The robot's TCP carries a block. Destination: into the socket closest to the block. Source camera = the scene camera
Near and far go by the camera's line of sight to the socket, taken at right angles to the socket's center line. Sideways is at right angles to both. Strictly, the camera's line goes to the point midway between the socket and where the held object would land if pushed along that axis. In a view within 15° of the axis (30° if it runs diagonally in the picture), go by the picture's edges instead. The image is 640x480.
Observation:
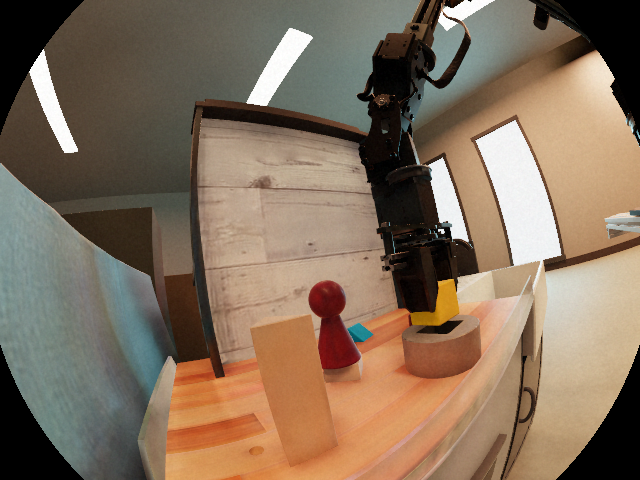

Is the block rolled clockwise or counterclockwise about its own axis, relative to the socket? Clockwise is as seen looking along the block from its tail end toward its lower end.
clockwise
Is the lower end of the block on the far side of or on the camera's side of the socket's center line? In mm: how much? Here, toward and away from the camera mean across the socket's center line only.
Hard to tell from this view: probably between 4 mm to the camera's side and 8 mm to the far side. I'd look again from closer, or from another side.
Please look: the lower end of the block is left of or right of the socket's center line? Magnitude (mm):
left, 3 mm
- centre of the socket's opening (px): [440, 326]
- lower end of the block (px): [436, 319]
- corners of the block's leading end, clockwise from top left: [411, 325], [433, 314], [460, 313], [440, 326]
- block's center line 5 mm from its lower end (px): [435, 313]
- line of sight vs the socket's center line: 73°
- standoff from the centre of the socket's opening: 6 mm
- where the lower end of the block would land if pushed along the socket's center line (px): [437, 326]
